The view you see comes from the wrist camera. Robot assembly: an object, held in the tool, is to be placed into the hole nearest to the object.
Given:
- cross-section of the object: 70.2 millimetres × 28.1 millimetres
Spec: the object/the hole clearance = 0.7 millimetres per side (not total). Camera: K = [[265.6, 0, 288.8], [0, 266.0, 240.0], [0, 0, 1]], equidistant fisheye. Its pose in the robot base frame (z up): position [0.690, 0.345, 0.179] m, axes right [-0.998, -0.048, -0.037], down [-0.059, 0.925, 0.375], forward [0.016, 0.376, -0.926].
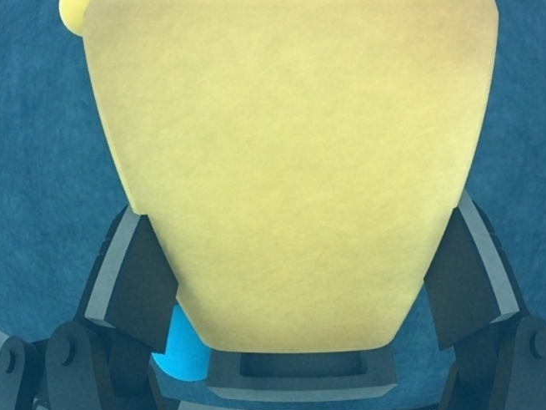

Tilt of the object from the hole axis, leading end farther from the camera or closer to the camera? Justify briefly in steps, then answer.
Leading end at [297, 323]
50 mm back along its center line: [295, 223]
If it were straight, that would be at [292, 232]
The difference has a component of 9.7 px farther from the camera
At about 2.68 px/mm, that's 9.7 / 2.68 = 3.6 mm
Its back end leans asin(3.6 / 50) = 4° that way, so its leading end points closer to the camera
So: Closer

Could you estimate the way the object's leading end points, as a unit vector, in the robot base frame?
[-0.06, 0.94, -0.34]

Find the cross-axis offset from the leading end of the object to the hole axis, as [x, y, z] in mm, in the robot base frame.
[-2.1, -2.2, -4.6]

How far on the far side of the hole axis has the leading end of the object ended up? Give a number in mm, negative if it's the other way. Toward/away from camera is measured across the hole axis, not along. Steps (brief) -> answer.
Leading end at [297, 323], hole at [303, 353]
Gap along the axis ≈ 49.3 mm
Pushed straight in, it lands at [299, 361]
Its miss has a component of 8.1 px closer to the camera
Scale that way ≈ 1.63 px/mm
Offset = 8.1 / 1.63 = 5.0 mm
So: -5.0

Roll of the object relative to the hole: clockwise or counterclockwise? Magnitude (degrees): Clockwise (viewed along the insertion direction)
0°

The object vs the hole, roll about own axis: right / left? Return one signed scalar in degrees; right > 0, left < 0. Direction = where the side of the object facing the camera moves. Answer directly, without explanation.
0

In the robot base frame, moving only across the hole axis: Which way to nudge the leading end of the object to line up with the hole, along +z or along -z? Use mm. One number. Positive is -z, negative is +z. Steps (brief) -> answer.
Move right ≈ 2.4 mm, along [-1.00, -0.09, -0.02]
Move farther from the camera ≈ 4.9 mm, along [0.06, -0.40, -0.91]
z: 2.4 × -0.02 + 4.9 × -0.91 = -4.5 mm
So: 4.5

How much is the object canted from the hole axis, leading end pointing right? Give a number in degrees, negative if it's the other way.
-1
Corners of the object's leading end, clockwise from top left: [225, 295], [369, 293], [380, 349], [214, 351]
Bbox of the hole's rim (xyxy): [238, 327, 368, 376]
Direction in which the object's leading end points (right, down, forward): [0.03, 0.75, 0.66]
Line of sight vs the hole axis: 20°
